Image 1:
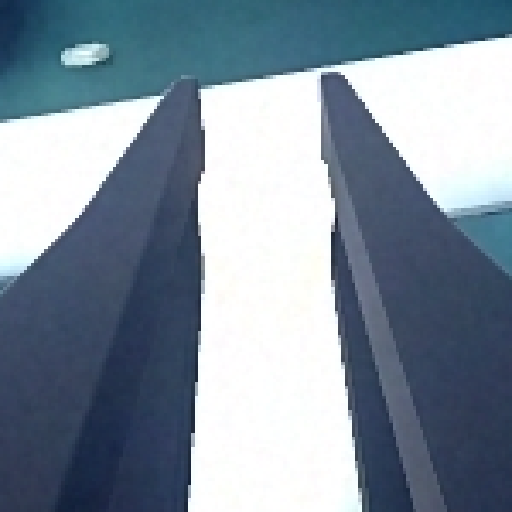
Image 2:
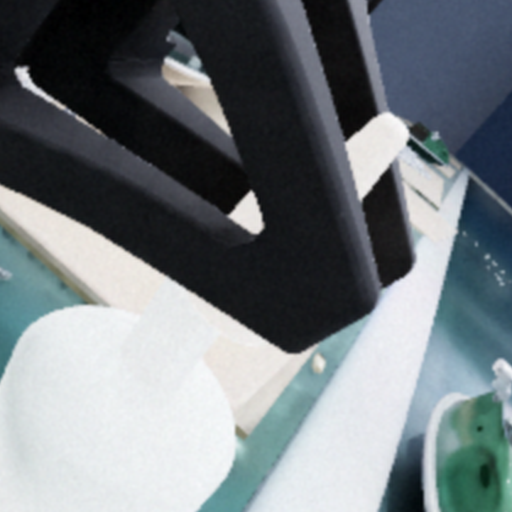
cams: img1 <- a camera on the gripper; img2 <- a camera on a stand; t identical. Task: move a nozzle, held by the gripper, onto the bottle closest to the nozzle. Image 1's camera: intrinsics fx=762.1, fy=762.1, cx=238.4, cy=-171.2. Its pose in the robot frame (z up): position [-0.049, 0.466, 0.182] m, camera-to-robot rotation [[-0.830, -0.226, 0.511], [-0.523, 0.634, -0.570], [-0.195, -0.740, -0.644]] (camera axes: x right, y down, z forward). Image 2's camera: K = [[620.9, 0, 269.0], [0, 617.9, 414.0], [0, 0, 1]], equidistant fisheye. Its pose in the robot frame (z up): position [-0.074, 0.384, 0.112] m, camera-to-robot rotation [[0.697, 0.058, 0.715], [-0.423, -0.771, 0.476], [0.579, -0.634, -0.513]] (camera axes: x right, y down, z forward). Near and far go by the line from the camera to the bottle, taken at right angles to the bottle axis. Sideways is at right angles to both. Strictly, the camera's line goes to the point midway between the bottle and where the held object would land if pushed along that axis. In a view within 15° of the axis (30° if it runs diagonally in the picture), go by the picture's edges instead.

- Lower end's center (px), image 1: [269, 265]
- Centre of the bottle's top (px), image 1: [241, 324]
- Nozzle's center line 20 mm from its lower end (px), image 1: [260, 182]
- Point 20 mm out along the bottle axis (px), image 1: [208, 268]
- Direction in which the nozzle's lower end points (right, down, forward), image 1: [0.07, 0.82, 0.57]
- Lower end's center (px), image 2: [231, 300]
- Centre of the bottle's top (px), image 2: [205, 290]
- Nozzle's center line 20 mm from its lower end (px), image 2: [318, 209]
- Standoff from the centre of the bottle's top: 4.2 mm
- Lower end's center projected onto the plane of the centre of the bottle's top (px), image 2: [216, 319]
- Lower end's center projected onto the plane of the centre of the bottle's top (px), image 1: [274, 277]

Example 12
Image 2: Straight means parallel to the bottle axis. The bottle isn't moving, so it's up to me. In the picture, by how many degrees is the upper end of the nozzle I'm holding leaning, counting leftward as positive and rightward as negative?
-4.4°

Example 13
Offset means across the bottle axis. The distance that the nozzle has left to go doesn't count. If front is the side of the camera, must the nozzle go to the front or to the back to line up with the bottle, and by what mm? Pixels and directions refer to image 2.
To the back, 5.7 mm.

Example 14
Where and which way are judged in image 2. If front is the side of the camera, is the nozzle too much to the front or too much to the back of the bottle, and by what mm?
Too much to the front, 5.7 mm.

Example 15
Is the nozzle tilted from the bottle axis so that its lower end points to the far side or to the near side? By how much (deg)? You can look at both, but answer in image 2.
Far side, 8.4°
